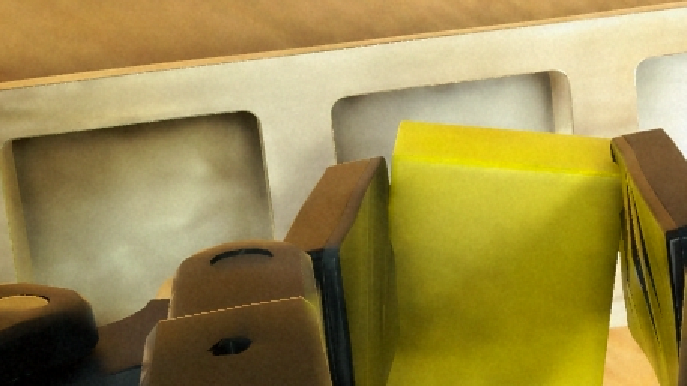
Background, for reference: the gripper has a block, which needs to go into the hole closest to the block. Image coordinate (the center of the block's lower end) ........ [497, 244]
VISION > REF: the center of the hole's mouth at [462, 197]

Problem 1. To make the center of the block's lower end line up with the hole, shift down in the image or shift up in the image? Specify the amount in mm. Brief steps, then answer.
Leading end at [497, 244], hole at [462, 197]
Gap along the axis ≈ 39.5 mm
Pushed straight in, it lands at [448, 186]
Its miss has a component of 12.1 px up in the image
Scale that way ≈ 6.0 px/mm
Offset = 12.1 / 6.0 = 2.0 mm
So: Down, 2.0 mm
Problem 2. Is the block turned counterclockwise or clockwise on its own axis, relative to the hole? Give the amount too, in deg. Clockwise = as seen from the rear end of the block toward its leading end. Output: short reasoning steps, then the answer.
Across its leading end, its midline runs from [391, 235] to [603, 252]
Matched to the hole, that would run from [392, 253] to [603, 234]
So it's rolled about 11° clockwise
So: Clockwise, 11 deg
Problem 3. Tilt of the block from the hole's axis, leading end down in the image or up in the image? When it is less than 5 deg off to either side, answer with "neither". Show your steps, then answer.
Leading end at [497, 244]
10 mm back along its center line: [498, 274]
If it were straight, that would be at [513, 263]
The difference has a component of 10.7 px down in the image
At about 7.79 px/mm, that's 10.7 / 7.79 = 1.4 mm
Its rear end leans asin(1.4 / 10) = 8° that way, so its leading end points up in the image
So: Up
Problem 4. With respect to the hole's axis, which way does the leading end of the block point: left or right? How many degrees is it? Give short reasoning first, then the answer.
Leading end at [497, 244]
10 mm back along its center line: [498, 274]
If it were straight, that would be at [513, 263]
The difference has a component of 15.0 px left
At about 7.86 px/mm, that's 15.0 / 7.86 = 1.9 mm
Its rear end leans asin(1.9 / 10) = 11° that way, so its leading end points right
So: Right, 11 deg
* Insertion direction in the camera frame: [-0.20, -0.14, 0.97]
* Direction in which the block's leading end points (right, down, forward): [0.00, -0.28, 0.96]
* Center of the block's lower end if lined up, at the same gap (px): [514, 258]
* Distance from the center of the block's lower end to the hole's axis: 3.0 mm
